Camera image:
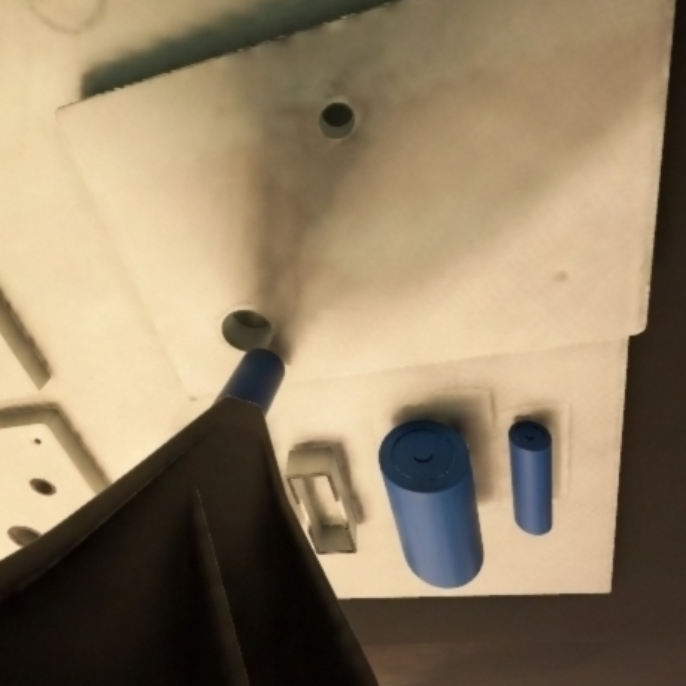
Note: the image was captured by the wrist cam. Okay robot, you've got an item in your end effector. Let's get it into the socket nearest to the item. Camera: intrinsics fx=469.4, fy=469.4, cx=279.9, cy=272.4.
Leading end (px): (263, 367)
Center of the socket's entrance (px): (246, 331)
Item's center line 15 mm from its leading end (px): (249, 393)
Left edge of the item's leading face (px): (242, 359)
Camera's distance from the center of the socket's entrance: 15.9 cm
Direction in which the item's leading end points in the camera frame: [0.27, -0.35, 0.90]
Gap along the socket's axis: 3.4 mm
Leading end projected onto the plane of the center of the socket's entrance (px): (264, 361)
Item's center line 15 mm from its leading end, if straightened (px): (256, 399)
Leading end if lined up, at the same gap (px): (244, 337)
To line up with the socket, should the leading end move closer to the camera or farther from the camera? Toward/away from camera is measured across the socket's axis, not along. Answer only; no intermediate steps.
Closer
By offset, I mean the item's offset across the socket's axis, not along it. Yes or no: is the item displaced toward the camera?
No
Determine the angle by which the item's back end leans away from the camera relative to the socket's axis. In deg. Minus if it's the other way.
-6
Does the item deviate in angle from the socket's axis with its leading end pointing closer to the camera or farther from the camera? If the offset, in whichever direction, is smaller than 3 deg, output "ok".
Farther
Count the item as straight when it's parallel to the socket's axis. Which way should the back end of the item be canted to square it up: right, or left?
It should be canted right.
